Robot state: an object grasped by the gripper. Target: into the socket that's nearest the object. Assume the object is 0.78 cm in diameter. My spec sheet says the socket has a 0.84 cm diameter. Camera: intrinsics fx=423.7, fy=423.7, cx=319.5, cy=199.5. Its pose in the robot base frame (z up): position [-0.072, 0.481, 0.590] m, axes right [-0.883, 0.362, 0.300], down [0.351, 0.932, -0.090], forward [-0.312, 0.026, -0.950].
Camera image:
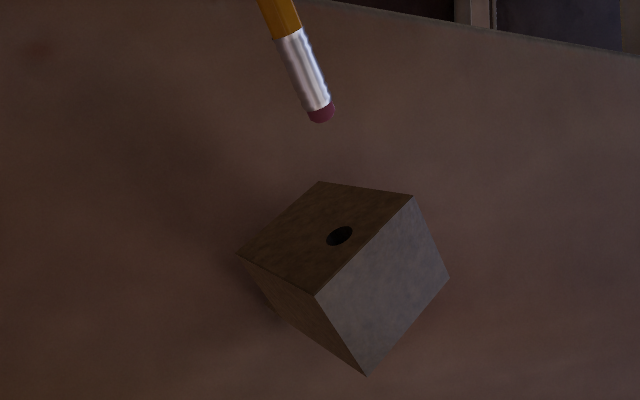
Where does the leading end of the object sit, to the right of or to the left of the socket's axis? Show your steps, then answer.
Leading end at (324, 118), socket at (339, 235)
Gap along the axis ≈ 32.9 mm
Pushed straight in, it lands at (375, 219)
Its miss has a component of 39.7 px to the right
Scale that way ≈ 3.53 px/mm
Offset = 39.7 / 3.53 = 11.2 mm
So: Right
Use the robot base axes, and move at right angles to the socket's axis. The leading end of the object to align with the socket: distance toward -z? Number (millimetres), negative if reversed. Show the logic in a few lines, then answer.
Move to the right ≈ -11.3 mm, along [-0.93, -0.12, 0.35]
Move further from the camera ≈ 1.4 mm, along [-0.27, -0.41, -0.87]
z: -11.3 × 0.35 + 1.4 × -0.87 = -5.2 mm
So: 5.2
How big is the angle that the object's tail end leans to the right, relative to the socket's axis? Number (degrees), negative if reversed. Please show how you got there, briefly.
Leading end at (324, 118)
20 mm back along its center line: (291, 40)
If it were straight, that would be at (285, 41)
The difference has a component of 5.3 px to the right
At about 4.46 px/mm, that's 5.3 / 4.46 = 1.2 mm
Its tail end leans asin(1.2 / 20) = 3° that way, so its leading end points to the left
So: 3
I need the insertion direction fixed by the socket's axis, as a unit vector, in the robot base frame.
[-0.25, 0.90, -0.35]
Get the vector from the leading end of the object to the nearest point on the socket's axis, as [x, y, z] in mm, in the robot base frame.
[10.1, 0.8, -5.2]
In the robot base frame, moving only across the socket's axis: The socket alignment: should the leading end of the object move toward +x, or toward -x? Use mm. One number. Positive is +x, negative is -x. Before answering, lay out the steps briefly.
Move to the right ≈ -11.3 mm, along [-0.93, -0.12, 0.35]
Move further from the camera ≈ 1.4 mm, along [-0.27, -0.41, -0.87]
x: -11.3 × -0.93 + 1.4 × -0.27 = 10.1 mm
So: 10.1
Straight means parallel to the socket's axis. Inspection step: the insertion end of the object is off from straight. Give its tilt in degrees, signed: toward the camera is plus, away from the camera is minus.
-6°
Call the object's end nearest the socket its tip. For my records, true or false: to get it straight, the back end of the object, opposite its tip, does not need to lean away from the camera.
False
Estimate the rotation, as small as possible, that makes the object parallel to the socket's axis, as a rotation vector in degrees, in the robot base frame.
[6, 2, 1]
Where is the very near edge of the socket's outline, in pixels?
(342, 243)
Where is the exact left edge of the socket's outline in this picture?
(326, 242)
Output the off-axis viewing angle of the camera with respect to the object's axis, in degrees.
68
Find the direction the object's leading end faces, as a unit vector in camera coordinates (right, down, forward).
[0.37, 0.77, 0.53]
